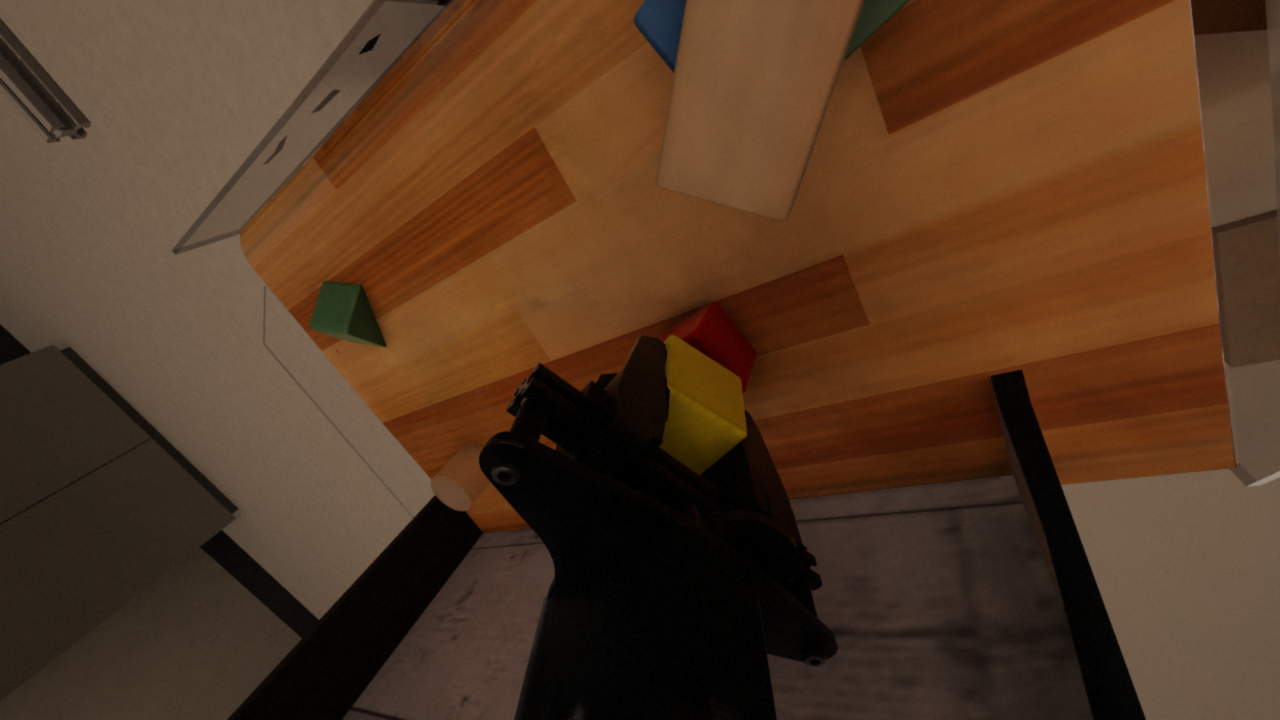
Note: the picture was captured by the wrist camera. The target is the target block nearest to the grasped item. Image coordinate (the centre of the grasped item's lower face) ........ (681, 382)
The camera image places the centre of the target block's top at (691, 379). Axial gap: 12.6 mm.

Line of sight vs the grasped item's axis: 37°
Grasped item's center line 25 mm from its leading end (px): (678, 431)
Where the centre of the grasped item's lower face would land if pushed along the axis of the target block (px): (690, 363)

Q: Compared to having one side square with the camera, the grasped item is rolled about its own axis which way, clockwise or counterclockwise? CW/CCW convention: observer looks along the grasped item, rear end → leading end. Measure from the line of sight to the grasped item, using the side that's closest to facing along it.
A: Clockwise
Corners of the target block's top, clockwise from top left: (639, 366), (696, 331), (746, 393), (686, 421)
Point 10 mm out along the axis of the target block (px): (683, 394)
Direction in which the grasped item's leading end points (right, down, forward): [0.10, -0.57, 0.82]

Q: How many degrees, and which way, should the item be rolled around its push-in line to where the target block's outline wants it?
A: 13° clockwise.
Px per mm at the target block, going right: 2.7

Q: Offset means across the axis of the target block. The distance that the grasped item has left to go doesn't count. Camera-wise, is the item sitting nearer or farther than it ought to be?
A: nearer
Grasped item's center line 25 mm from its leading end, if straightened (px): (658, 427)

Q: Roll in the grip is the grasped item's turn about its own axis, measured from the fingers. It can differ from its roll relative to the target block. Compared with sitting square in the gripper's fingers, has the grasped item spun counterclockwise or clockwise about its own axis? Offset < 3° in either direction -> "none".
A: Counterclockwise
